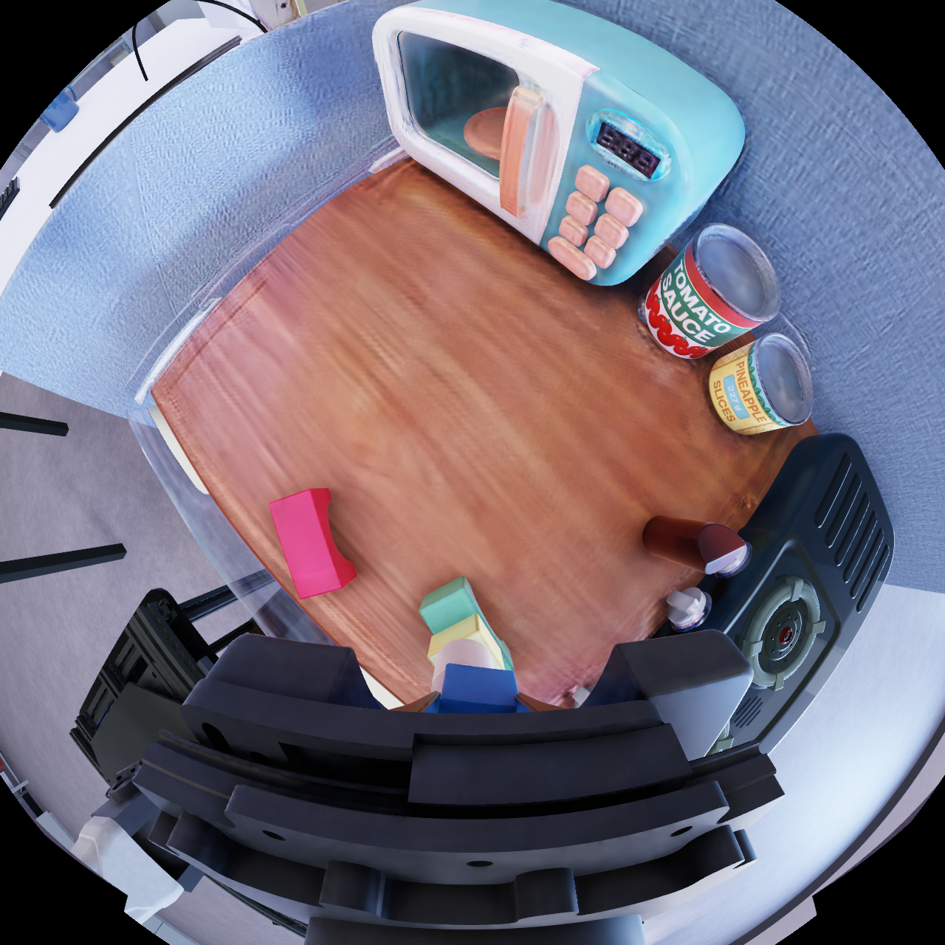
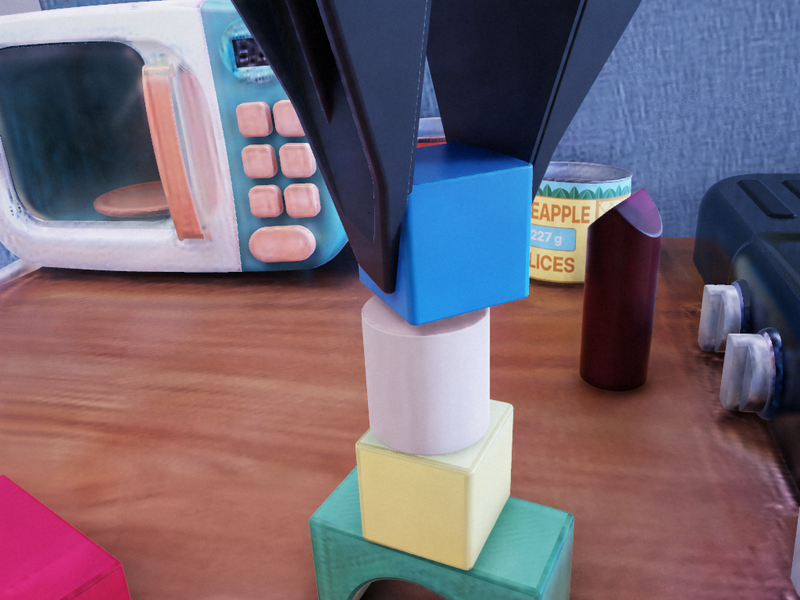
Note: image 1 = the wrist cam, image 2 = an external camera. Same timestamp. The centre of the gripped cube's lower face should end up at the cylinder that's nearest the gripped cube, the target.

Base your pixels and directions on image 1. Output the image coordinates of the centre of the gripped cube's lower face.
(475, 694)

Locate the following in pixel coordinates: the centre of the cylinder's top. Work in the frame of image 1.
(463, 692)

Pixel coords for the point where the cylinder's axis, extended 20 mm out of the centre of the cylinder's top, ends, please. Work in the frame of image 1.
(463, 717)

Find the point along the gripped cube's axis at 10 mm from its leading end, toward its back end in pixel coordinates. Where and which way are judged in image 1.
(475, 707)

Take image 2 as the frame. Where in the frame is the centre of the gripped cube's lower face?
(441, 288)

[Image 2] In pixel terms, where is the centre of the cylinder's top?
(425, 307)

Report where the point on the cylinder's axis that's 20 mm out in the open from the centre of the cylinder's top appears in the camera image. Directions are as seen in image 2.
(421, 220)

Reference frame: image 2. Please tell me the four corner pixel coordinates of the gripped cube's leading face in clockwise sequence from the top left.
(357, 280), (465, 256), (532, 297), (411, 327)

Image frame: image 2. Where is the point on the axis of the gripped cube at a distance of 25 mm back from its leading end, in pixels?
(438, 179)

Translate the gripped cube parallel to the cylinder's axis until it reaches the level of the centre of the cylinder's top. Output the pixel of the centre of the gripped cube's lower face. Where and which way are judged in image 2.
(441, 300)

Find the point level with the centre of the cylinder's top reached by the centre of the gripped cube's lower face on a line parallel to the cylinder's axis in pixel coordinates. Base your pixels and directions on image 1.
(475, 691)

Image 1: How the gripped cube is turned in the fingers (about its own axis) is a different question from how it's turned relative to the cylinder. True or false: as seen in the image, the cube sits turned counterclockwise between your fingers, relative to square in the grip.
False

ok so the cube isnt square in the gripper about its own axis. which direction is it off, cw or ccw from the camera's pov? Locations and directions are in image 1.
cw

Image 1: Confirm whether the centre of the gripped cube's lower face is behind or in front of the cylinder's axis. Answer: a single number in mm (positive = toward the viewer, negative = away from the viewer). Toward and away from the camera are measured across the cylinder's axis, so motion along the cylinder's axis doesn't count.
0.4

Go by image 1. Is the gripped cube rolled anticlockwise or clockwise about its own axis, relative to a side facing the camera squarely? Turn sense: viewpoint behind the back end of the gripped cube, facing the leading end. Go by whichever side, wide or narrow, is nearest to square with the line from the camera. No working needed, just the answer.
Clockwise
